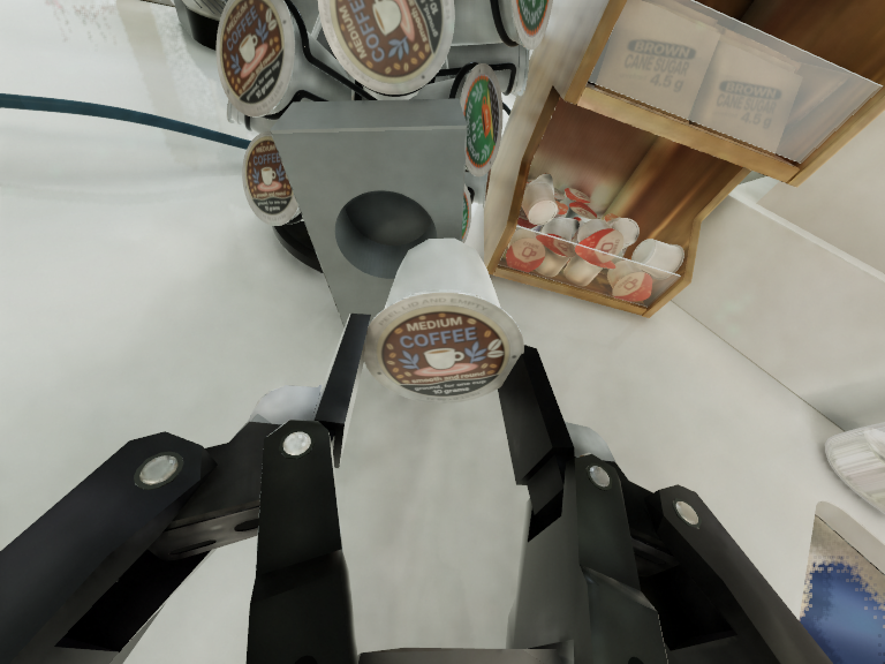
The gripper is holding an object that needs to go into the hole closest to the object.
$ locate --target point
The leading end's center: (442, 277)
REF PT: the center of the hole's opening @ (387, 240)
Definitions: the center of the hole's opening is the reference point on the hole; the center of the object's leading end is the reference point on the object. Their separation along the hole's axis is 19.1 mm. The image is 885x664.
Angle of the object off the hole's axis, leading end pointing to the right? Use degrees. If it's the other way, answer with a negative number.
4
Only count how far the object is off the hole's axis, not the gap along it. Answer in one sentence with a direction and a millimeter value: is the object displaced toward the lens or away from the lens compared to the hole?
It is displaced 4.8 mm away from the lens.
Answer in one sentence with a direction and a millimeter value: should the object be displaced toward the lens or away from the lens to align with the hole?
It should be displaced 4.8 mm toward the lens.
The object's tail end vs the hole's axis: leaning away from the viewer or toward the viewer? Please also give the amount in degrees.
toward, 7 degrees
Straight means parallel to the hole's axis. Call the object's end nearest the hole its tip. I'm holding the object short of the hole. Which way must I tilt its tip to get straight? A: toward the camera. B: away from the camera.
A
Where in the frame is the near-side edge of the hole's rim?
(383, 190)
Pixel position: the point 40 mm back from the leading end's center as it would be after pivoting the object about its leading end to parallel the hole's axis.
(449, 354)
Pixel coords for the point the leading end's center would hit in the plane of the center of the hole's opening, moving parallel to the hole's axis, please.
(440, 250)
